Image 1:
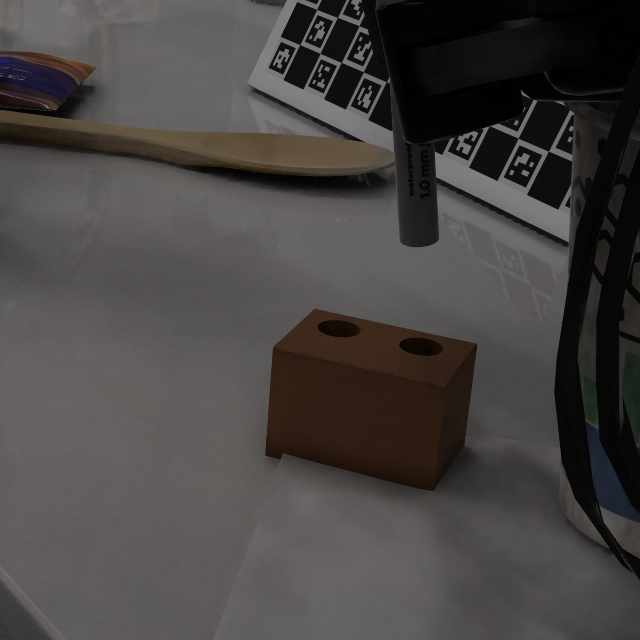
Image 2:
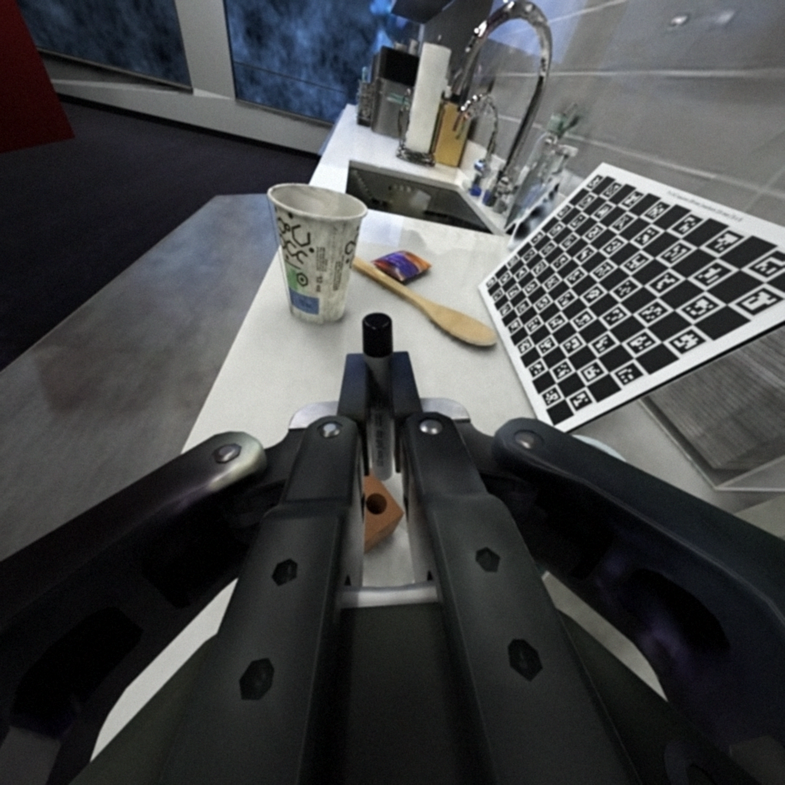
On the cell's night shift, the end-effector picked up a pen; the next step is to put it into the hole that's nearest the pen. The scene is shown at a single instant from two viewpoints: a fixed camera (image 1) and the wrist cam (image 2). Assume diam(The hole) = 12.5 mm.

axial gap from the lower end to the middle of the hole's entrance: 31.3 mm
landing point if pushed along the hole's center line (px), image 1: [407, 342]

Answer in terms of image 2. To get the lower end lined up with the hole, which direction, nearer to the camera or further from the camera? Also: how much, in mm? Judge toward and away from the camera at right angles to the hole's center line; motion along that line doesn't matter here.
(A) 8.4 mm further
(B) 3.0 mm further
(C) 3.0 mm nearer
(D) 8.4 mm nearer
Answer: C
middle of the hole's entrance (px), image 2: [376, 503]

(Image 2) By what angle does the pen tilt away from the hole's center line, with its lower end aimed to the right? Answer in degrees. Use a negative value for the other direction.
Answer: 10

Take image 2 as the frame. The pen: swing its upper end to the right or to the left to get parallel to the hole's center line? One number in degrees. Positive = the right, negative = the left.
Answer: 10
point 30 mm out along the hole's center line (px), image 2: [385, 479]
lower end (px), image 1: [419, 238]
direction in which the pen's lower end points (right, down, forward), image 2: [-0.01, 0.69, 0.72]
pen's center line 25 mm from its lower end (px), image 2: [381, 443]
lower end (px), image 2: [382, 470]
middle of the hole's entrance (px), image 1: [421, 346]
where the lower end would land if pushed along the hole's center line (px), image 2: [373, 497]
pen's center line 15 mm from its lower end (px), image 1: [416, 188]

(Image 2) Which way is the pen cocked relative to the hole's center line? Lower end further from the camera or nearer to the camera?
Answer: further

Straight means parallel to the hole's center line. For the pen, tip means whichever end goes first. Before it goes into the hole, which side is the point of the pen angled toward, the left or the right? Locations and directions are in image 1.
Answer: It's angled toward the right.

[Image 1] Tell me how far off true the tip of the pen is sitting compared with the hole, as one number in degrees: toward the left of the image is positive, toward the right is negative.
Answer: -9°
